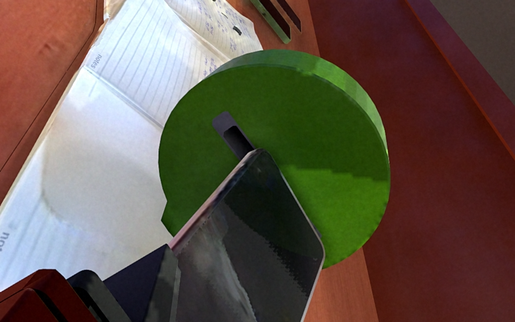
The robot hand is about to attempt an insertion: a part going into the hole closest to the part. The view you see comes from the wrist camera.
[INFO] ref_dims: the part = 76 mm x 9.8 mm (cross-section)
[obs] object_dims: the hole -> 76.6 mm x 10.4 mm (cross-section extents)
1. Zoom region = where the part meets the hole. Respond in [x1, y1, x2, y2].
[110, 22, 410, 322]
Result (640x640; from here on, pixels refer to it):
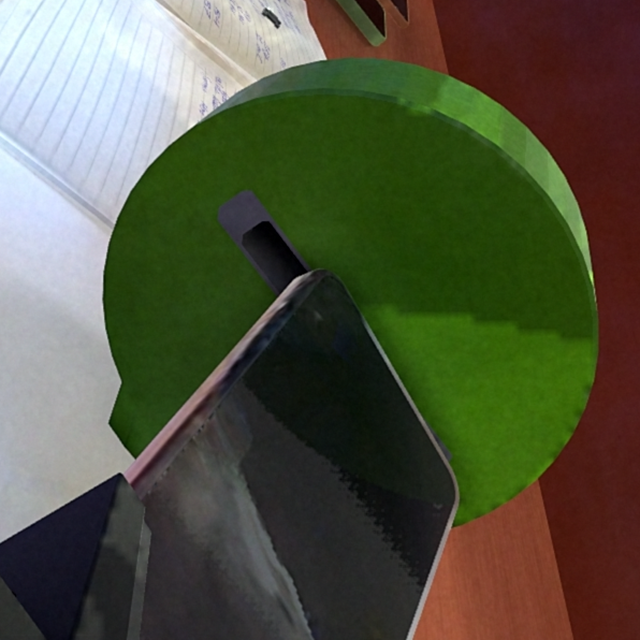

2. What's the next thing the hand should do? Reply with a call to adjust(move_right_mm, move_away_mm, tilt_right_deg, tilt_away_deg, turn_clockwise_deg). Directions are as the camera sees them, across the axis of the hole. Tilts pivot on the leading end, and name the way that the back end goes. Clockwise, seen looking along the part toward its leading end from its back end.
adjust(-16.1, -4.4, 7, -3, -6)

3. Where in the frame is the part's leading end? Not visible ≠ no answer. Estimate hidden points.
[385, 381]

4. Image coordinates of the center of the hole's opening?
[337, 339]

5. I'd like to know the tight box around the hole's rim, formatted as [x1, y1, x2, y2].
[237, 218, 432, 451]

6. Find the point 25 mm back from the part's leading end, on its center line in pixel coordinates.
[357, 432]

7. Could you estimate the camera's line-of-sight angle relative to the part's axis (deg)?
35

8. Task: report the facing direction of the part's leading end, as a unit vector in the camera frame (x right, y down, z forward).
[0.34, -0.42, 0.84]

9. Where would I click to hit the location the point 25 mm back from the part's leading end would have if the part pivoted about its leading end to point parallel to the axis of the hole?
[371, 432]

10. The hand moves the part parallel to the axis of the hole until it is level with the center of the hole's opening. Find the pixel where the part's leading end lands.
[388, 372]
